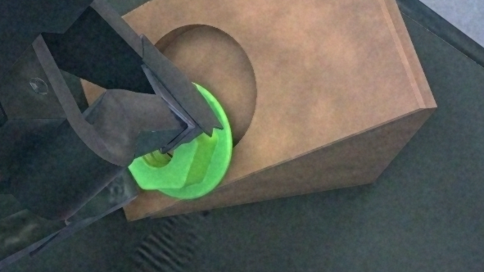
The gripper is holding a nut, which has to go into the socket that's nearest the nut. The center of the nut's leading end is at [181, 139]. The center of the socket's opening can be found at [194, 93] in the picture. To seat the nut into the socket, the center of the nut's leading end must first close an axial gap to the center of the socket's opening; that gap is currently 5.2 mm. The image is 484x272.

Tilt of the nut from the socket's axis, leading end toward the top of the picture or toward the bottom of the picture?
up
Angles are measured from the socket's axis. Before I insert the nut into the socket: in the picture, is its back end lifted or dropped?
Dropped
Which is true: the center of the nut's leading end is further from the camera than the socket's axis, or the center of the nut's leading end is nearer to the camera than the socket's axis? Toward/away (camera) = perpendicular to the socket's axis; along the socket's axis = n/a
further
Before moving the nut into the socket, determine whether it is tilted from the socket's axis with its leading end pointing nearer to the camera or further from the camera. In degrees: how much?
nearer, 4 degrees
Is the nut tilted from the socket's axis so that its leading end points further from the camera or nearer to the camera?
nearer
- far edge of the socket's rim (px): [137, 97]
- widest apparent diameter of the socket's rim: 137 px
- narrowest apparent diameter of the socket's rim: 118 px
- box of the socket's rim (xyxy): [137, 24, 256, 161]
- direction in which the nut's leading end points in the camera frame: [0.57, -0.16, 0.81]
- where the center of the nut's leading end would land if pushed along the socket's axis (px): [190, 138]
